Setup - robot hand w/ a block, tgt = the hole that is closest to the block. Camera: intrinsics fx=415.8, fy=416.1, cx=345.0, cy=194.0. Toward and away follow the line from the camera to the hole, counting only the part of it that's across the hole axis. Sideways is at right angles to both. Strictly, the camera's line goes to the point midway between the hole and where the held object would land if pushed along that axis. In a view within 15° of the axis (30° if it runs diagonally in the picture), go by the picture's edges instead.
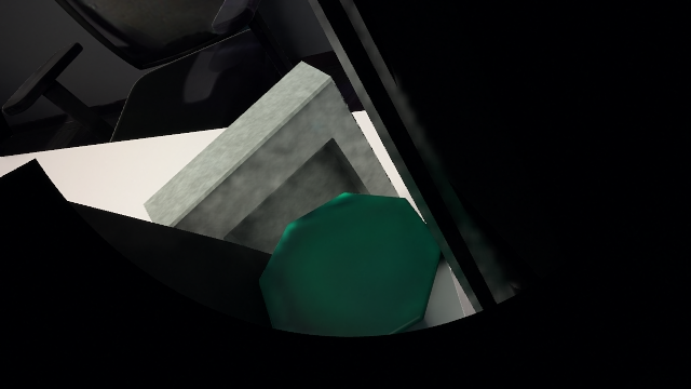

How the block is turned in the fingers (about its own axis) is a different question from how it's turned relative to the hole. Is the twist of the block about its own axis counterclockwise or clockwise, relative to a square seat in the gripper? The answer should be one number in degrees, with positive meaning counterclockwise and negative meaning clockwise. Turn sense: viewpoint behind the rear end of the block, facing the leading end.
-6

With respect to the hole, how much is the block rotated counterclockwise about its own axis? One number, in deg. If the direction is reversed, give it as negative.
-5

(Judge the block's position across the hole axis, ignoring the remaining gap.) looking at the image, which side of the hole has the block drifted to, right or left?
right

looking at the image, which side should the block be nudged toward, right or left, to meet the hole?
left

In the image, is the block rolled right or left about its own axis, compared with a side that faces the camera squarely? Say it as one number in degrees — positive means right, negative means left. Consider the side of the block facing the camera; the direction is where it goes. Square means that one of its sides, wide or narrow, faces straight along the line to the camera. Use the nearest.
-4

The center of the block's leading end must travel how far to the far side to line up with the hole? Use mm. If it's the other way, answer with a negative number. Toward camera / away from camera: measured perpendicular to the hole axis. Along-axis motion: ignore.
0
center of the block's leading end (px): (344, 249)
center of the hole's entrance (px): (314, 225)
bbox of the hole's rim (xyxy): [222, 135, 384, 297]
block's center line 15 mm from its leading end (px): (366, 293)
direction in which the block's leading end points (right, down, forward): [-0.37, -0.62, 0.69]
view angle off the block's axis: 53 degrees
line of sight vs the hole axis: 48 degrees
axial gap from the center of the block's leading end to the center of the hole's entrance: 14 mm
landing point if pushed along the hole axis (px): (316, 222)
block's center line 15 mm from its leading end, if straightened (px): (378, 284)
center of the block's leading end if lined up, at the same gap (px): (342, 253)
